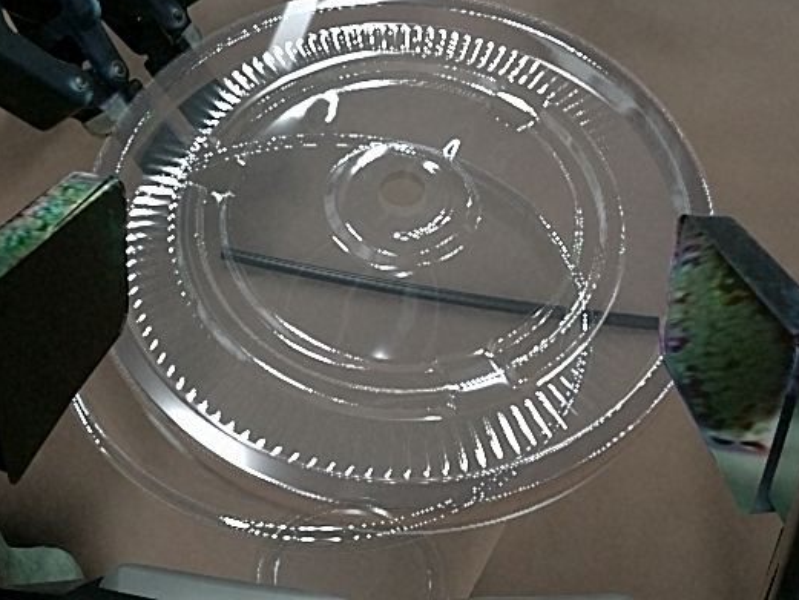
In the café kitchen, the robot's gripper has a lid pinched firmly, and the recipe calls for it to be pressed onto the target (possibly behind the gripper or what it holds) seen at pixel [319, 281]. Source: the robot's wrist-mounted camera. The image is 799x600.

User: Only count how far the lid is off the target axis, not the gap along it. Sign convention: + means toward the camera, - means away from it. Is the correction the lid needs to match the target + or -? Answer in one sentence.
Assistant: The correction is -.
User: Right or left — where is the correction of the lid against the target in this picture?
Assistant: Left
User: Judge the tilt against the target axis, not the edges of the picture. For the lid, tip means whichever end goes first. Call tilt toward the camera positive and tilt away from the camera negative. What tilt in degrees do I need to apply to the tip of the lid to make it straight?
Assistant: +11.6°
